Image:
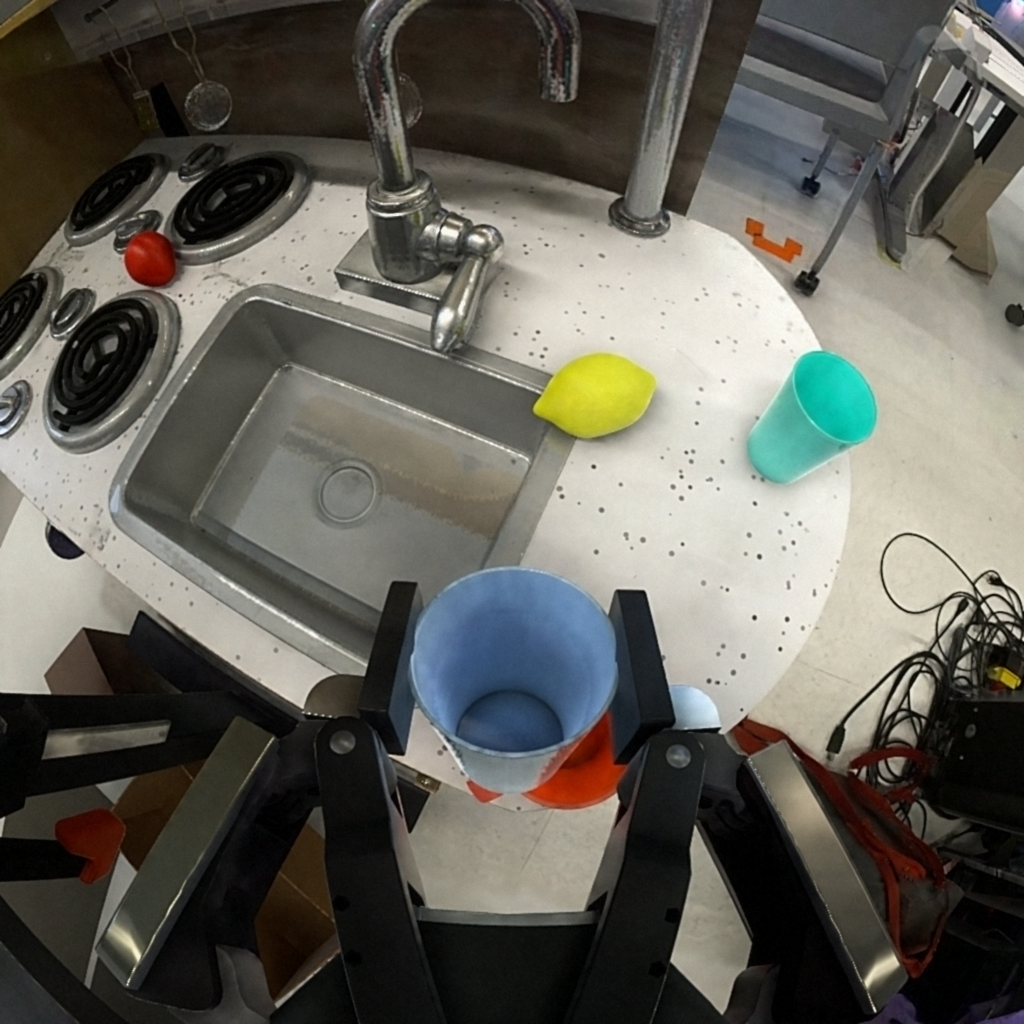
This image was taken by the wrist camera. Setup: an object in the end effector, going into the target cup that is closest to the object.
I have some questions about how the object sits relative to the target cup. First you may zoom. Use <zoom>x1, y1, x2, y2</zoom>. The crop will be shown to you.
<zoom>220, 520, 690, 990</zoom>
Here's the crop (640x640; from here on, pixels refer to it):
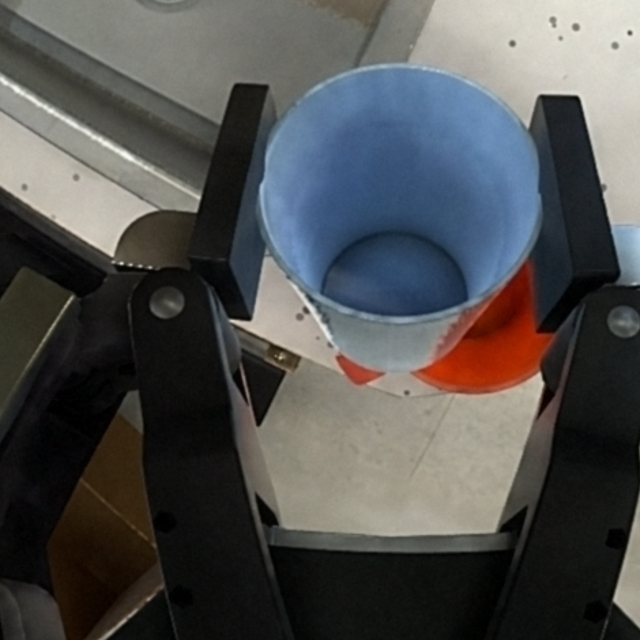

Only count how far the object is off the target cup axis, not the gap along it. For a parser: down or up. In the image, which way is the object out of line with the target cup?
up

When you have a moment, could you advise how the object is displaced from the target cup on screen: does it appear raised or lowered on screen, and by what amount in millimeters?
Raised, 2.8 mm

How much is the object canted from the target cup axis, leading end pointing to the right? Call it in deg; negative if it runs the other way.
-2

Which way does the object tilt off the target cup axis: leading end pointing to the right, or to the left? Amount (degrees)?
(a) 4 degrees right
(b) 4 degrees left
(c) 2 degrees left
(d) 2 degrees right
c

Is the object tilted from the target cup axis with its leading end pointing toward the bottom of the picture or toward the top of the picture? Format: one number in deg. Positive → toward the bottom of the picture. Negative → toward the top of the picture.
26
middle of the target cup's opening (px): (478, 296)
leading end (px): (394, 300)
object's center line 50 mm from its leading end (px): (398, 218)
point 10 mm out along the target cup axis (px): (482, 302)
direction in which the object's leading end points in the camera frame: [-0.02, 0.68, 0.73]
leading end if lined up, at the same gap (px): (488, 309)
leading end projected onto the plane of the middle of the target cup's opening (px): (395, 288)
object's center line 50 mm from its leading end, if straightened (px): (390, 340)
